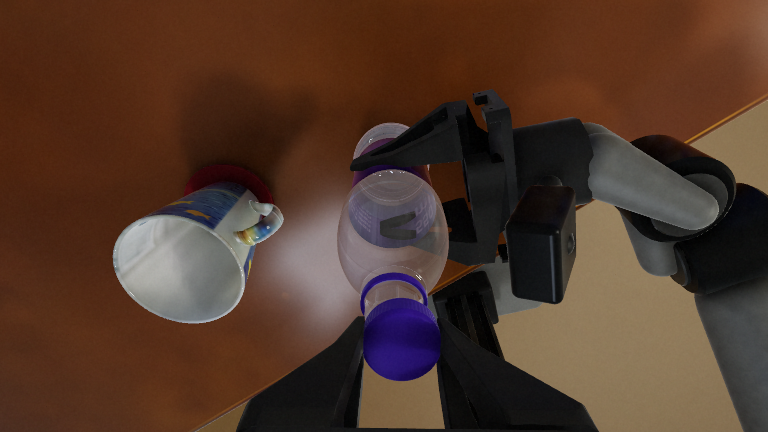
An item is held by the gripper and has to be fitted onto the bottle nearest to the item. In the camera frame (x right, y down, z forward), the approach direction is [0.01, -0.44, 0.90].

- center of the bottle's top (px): (394, 320)
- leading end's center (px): (400, 331)
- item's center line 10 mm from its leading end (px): (401, 346)
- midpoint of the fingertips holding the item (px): (400, 329)
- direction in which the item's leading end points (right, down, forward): [0.00, -0.25, 0.97]
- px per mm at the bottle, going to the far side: 1.9
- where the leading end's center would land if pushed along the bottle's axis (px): (400, 320)
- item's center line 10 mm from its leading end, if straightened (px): (401, 350)
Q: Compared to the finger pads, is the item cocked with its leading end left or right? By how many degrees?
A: 0 degrees
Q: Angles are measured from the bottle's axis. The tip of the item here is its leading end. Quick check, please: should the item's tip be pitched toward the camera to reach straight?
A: Yes
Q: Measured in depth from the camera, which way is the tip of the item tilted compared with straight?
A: Away from the camera
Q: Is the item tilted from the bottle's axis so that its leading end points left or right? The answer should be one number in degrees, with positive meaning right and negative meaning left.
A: -1
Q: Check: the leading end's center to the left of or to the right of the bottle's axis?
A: right
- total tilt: 12 degrees
